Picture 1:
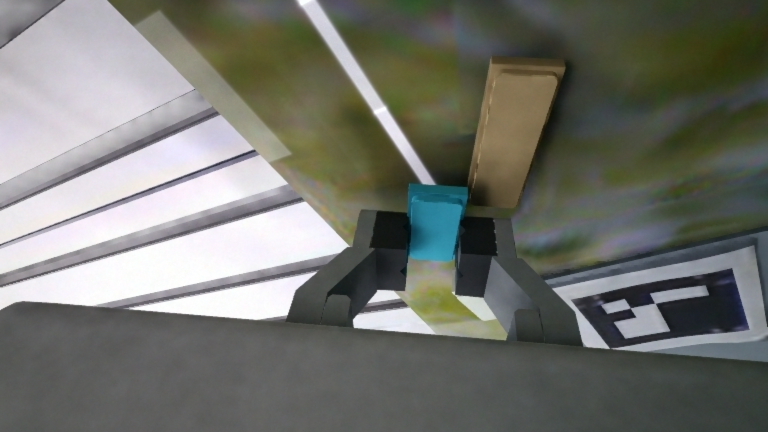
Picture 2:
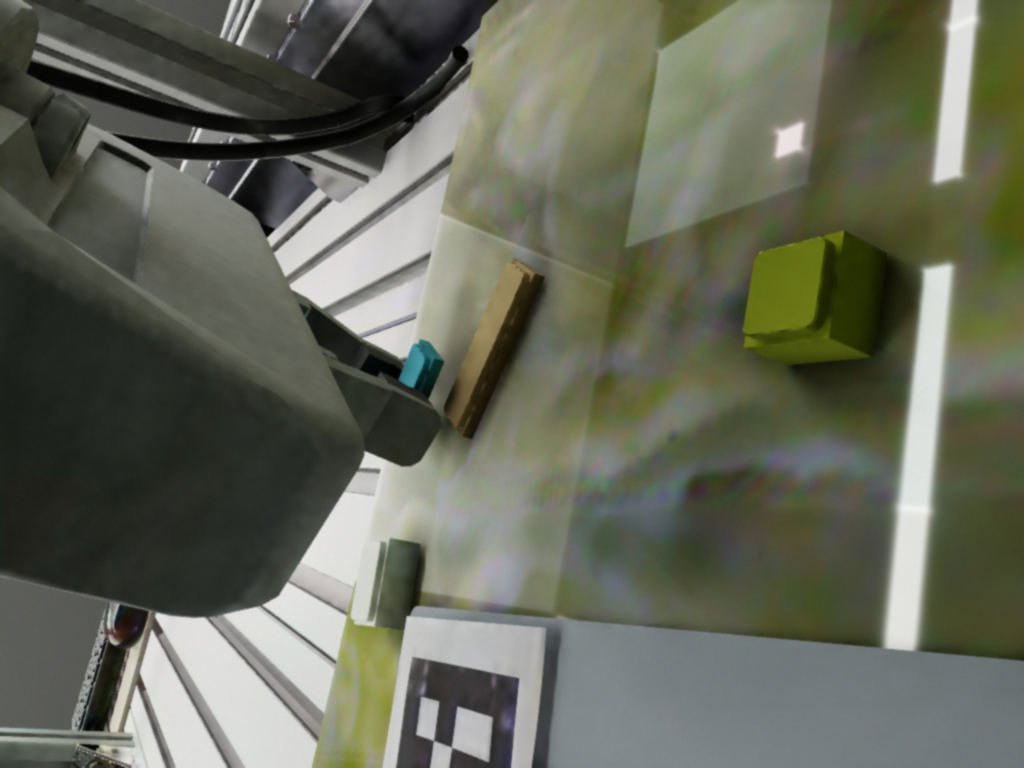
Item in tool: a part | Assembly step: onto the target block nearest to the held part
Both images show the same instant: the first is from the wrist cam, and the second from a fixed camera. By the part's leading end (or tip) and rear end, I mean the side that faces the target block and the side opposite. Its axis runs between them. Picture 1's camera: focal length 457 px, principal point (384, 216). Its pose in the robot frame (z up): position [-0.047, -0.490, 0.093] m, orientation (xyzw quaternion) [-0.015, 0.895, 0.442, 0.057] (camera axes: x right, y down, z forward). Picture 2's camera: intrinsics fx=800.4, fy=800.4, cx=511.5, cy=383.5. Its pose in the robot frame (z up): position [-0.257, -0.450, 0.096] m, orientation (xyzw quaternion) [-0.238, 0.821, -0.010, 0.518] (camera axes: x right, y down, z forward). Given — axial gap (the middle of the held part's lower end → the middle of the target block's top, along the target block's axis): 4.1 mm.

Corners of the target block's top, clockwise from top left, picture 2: (506, 259), (525, 272), (456, 430), (441, 409)
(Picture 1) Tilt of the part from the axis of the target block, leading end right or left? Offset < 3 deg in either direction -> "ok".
ok
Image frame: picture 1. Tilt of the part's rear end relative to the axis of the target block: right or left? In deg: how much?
1 deg right
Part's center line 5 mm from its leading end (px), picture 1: (433, 233)
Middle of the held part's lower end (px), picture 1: (434, 220)
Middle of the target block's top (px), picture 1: (507, 151)
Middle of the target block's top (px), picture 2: (481, 344)
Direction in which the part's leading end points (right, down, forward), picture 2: [0.85, 0.25, 0.47]
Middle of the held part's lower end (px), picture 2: (416, 400)
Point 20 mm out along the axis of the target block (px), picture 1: (511, 213)
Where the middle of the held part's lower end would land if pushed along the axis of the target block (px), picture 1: (435, 209)
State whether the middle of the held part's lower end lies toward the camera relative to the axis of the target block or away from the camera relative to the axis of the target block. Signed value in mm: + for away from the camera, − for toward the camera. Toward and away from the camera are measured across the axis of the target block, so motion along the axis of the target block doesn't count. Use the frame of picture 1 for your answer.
23.4
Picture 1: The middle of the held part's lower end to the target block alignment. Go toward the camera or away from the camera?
Toward
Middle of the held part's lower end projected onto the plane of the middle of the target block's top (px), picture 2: (429, 403)
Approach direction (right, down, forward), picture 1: [0.12, -0.79, 0.60]
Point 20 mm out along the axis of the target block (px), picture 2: (414, 322)
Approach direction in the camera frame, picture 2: [0.85, 0.26, 0.46]
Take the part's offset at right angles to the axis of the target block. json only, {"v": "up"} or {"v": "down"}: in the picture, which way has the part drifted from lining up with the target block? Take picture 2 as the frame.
{"v": "down"}
